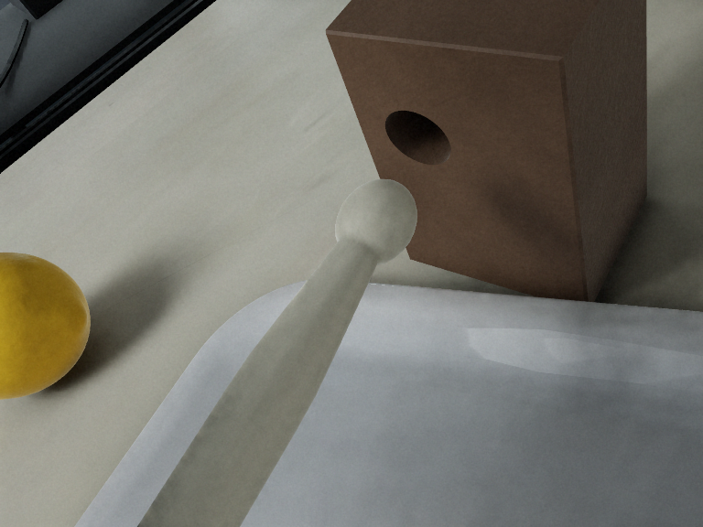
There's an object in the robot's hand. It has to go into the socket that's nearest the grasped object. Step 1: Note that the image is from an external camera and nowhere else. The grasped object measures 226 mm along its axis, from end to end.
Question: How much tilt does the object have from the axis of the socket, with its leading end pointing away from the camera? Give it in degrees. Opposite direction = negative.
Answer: -2.0

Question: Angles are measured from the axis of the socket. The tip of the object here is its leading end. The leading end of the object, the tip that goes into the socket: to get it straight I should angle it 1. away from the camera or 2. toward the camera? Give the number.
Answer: 1

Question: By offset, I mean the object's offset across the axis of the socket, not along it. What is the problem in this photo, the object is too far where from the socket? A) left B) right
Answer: B

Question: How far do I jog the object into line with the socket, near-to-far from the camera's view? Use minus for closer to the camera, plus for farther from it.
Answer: +4 mm

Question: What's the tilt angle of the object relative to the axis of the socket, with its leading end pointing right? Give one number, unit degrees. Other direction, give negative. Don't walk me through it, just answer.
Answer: -3.1

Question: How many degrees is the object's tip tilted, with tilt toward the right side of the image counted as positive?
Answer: -3.1°
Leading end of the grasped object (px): (398, 186)
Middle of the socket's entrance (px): (417, 138)
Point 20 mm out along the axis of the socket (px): (369, 204)
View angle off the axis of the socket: 54.4 degrees
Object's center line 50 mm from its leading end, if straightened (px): (255, 389)
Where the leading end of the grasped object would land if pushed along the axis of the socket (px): (433, 137)
